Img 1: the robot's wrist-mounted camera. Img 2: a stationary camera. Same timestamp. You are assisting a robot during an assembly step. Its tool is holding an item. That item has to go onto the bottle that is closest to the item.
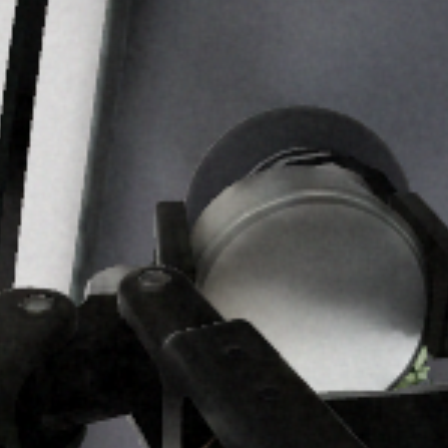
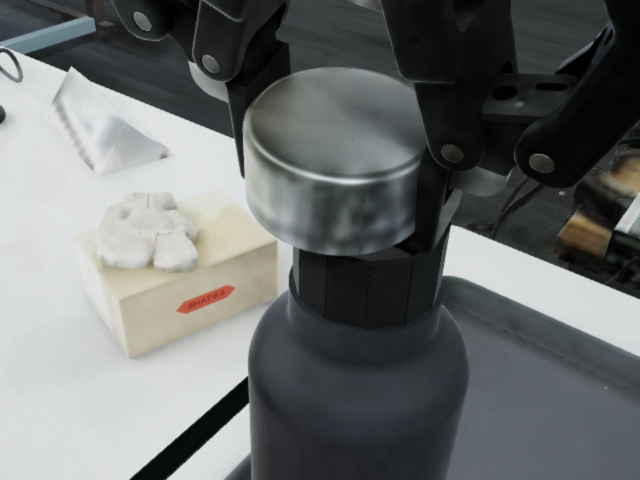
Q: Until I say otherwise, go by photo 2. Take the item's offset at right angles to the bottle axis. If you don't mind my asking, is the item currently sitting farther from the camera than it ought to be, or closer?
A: closer
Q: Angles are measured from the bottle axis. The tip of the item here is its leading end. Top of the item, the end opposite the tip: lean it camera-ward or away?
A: Away
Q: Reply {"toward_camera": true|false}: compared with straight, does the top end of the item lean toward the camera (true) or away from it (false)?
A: {"toward_camera": true}
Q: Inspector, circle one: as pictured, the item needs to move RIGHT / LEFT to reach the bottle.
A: Right
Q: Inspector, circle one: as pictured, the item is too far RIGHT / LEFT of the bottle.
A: Left
